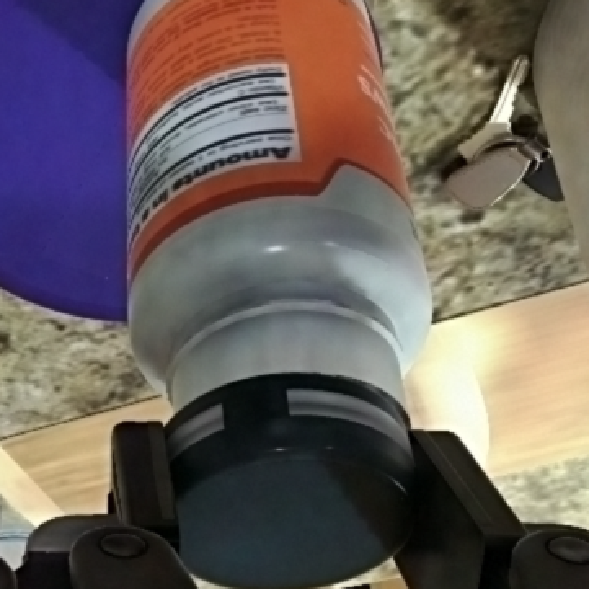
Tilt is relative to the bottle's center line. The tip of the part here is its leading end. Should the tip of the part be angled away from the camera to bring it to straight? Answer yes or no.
no

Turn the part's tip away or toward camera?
toward

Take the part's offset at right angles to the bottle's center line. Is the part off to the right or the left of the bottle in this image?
The left

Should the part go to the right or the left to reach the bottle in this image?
The right

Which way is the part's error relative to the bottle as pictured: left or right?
Left
